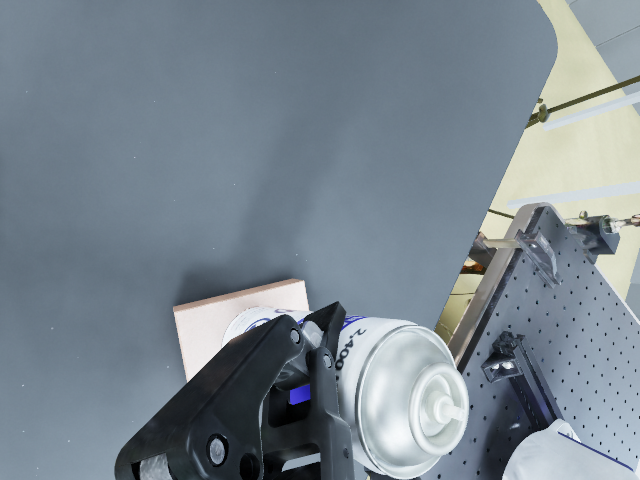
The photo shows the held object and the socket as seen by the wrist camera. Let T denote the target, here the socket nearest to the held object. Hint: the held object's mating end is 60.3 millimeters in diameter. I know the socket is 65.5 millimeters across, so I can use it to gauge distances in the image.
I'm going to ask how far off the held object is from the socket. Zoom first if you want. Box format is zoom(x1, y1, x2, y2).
zoom(130, 90, 520, 480)
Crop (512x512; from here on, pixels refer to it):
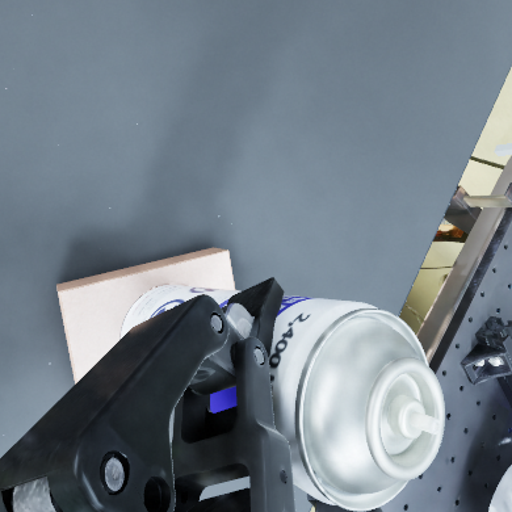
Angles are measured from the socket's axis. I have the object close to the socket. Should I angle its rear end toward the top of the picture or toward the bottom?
Bottom
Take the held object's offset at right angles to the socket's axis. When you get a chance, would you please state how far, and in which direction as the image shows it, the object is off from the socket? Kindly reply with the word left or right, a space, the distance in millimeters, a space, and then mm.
left 10.8 mm
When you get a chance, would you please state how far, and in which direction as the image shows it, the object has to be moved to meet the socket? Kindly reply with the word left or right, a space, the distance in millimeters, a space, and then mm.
right 10.8 mm
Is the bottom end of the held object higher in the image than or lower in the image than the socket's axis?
Higher
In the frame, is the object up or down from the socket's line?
It's up from the line in the frame.
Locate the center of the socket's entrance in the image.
(170, 330)
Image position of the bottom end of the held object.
(166, 334)
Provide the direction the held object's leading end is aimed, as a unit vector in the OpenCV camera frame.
[-0.53, 0.13, 0.84]
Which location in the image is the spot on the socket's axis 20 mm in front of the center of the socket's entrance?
(179, 338)
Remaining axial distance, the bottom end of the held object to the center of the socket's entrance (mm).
Hard to tell from this far: about 21 to 54 mm. A closer look would help.
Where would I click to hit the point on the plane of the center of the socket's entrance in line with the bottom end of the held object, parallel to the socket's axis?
(155, 323)
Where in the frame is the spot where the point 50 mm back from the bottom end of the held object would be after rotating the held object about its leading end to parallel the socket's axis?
(191, 357)
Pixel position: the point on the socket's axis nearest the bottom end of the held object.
(183, 341)
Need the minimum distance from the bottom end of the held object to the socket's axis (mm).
12.3 mm
